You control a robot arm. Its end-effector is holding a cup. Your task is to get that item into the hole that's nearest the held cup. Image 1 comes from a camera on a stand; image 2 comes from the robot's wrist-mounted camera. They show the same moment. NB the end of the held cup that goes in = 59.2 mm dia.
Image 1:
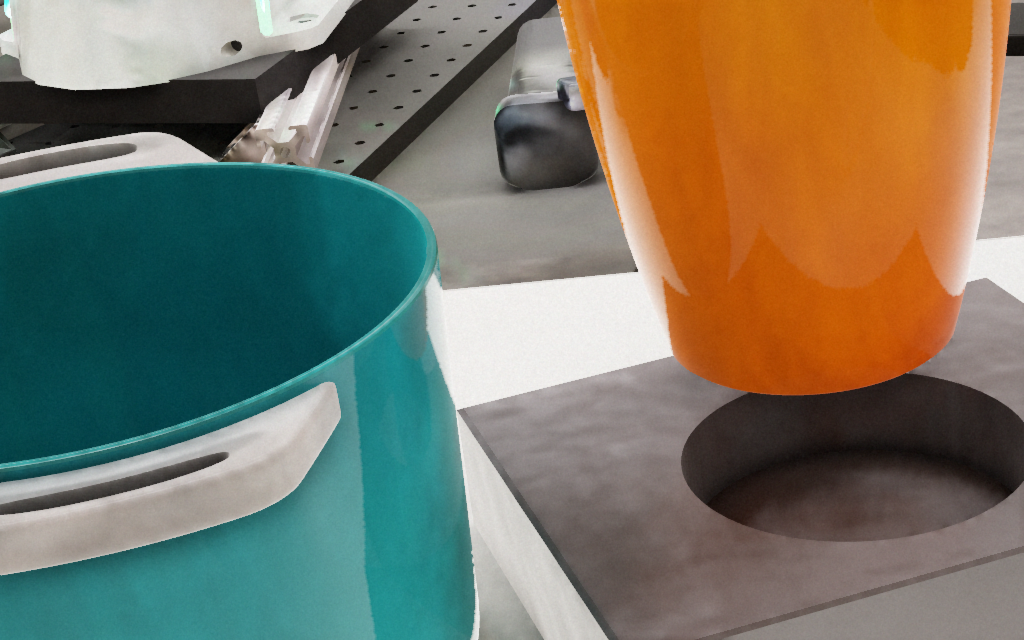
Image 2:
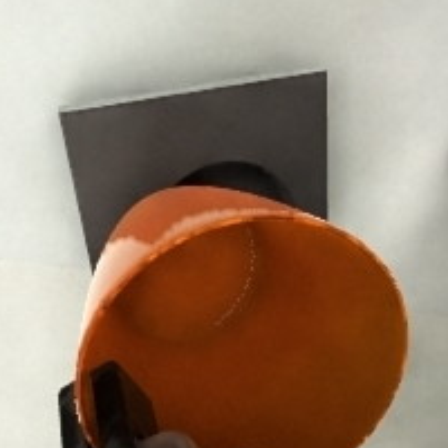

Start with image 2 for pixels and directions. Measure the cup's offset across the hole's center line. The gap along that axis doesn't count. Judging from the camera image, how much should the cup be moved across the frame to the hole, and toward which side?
21.0 mm toward the right
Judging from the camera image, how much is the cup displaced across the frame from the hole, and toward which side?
21.0 mm toward the left
